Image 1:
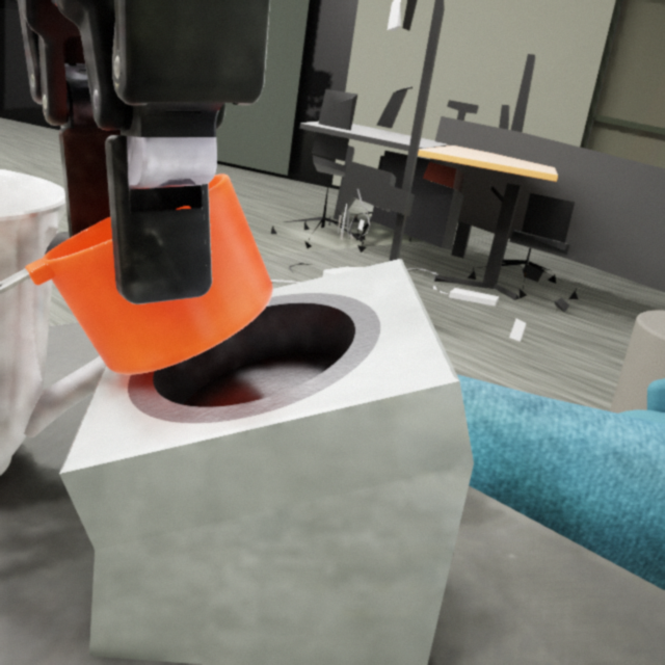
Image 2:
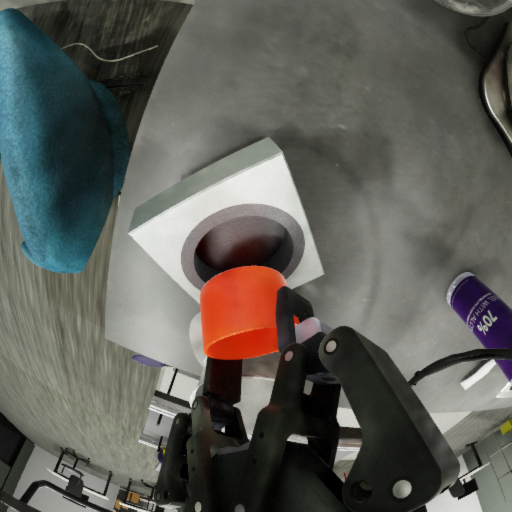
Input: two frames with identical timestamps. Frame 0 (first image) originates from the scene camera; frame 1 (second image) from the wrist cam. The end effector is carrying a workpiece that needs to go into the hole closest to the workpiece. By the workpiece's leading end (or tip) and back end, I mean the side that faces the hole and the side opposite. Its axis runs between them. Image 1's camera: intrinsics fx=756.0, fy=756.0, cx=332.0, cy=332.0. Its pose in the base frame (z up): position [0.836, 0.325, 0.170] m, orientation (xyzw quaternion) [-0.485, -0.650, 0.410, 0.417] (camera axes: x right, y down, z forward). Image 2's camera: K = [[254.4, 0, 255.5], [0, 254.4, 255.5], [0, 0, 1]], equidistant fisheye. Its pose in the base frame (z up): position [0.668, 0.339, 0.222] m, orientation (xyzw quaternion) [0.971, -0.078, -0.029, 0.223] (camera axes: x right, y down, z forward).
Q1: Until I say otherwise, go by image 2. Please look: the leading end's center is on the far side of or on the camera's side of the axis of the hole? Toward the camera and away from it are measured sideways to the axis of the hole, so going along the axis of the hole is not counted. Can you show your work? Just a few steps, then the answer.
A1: Image 2: leading end at (242, 288), hole at (244, 258)
Image 1: leading end at (193, 330), hole at (254, 349)
Let g be the gap along the axis, d the offset away from image 2's camera, and s the offset to the right in image 2
s ≈ -5.5 mm
In image 2 it looks 16.6 mm out along the axis: 0.7 g + 0.71 d + 0.02 s = 16.6
In image 1 it looks -14.5 mm across the axis (right is positive): -0.92 d - 0.39 s = -14.5
Solving: g = 5.5 mm, d = 18.1 mm
So: Far side
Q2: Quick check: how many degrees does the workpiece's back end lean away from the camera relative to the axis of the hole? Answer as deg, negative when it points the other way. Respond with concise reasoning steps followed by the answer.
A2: Leading end at (242, 288)
30 mm back along its center line: (252, 336)
If it were straight, that would be at (253, 332)
The difference has a component of 4.8 px away from the camera
At about 0.9 px/mm, that's 4.8 / 0.9 = 5.3 mm
Its back end leans asin(5.3 / 30) = 10° that way, so its leading end points towards the camera
So: 10
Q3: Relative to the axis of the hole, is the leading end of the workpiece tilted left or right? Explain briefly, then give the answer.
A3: Leading end at (242, 288)
30 mm back along its center line: (252, 336)
If it were straight, that would be at (253, 332)
The difference has a component of 2.1 px left
At about 1.91 px/mm, that's 2.1 / 1.91 = 1.1 mm
Its back end leans asin(1.1 / 30) = 2° that way, so its leading end points right
So: Right
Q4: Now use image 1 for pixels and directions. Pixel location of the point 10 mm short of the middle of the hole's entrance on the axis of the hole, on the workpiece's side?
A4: (244, 316)
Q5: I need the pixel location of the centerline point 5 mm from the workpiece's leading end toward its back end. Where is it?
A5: (186, 314)
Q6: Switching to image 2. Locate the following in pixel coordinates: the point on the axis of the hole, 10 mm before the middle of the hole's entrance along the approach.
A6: (248, 271)
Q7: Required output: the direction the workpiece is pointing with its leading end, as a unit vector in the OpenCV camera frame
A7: [-0.20, -0.79, 0.58]
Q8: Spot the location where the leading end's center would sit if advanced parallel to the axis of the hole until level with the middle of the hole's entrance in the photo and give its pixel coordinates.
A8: (240, 281)
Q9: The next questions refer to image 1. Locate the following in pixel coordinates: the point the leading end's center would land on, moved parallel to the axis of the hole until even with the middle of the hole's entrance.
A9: (199, 346)
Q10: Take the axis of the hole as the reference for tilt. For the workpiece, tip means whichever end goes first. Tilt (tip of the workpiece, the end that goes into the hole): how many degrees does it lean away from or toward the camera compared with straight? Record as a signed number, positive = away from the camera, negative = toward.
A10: -6°
